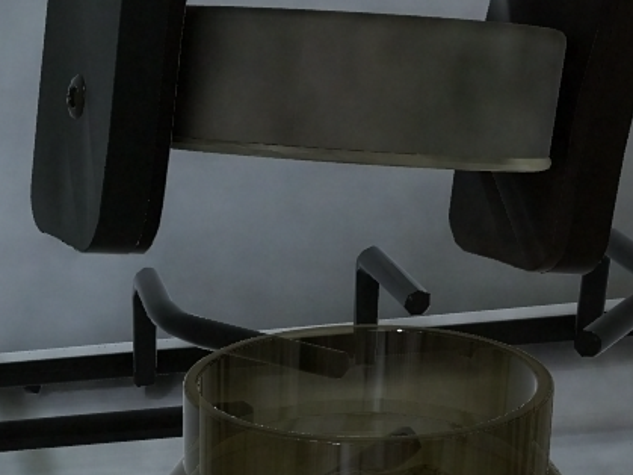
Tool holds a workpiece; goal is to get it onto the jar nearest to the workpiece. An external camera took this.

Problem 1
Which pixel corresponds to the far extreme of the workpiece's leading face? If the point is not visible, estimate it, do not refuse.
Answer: [321, 147]
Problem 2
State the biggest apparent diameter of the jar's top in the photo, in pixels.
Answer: 370
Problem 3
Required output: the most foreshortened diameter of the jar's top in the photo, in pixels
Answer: 118
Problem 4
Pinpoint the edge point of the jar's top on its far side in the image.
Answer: [363, 323]
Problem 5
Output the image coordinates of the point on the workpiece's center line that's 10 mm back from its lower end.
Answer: [335, 55]
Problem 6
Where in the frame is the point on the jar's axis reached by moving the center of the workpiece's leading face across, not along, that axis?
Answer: [370, 154]
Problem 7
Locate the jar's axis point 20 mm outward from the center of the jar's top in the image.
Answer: [369, 196]
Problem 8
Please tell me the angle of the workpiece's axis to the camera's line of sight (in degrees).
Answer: 88.1
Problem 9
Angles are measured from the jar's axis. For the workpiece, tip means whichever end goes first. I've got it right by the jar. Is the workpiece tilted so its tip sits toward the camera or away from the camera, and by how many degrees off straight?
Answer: Tip toward the camera, 10.7°
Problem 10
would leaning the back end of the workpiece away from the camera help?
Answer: no
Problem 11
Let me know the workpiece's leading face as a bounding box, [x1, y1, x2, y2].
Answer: [106, 137, 550, 172]
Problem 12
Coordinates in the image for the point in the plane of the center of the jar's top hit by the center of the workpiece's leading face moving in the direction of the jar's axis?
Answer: [319, 375]
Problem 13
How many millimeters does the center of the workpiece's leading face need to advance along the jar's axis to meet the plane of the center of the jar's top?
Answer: 24.4 mm
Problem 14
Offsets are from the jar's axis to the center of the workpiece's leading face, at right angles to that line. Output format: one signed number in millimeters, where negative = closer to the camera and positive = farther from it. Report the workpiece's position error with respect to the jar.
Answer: 0.9
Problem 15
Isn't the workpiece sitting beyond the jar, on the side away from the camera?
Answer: Yes
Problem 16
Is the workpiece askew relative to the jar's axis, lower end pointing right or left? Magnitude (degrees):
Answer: 6.0 degrees left
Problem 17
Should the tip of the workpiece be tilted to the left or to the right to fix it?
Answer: The tip should be tilted to the right.
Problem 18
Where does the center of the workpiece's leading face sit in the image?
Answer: [322, 153]
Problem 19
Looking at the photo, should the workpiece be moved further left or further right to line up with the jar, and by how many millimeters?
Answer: Further right, 4.8 mm
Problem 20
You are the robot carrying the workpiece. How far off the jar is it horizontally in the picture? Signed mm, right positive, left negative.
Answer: -4.8 mm
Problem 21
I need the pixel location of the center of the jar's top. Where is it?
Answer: [364, 377]
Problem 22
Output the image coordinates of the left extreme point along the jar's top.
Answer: [181, 378]
